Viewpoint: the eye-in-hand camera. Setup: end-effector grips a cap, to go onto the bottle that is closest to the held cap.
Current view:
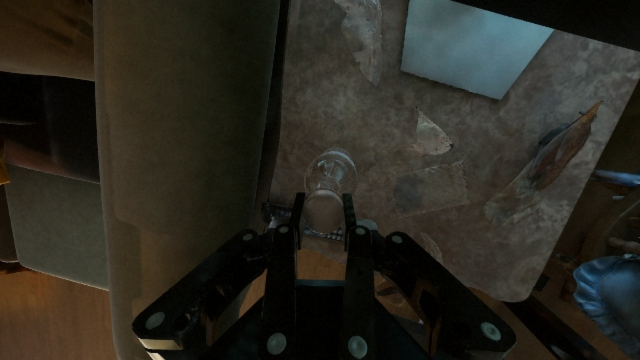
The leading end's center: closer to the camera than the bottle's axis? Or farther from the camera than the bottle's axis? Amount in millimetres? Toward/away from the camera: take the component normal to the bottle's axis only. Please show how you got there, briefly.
Leading end at [324, 207], bottle at [328, 190]
Gap along the axis ≈ 61.6 mm
Pushed straight on, it lands at [329, 186]
Its miss has a component of 4.2 px closer to the camera
Scale that way ≈ 0.96 px/mm
Offset = 4.2 / 0.96 = 4.4 mm
=> Closer, 4.4 mm
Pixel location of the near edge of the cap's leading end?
[329, 187]
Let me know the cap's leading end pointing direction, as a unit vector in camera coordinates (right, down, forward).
[0.10, -0.20, 0.97]
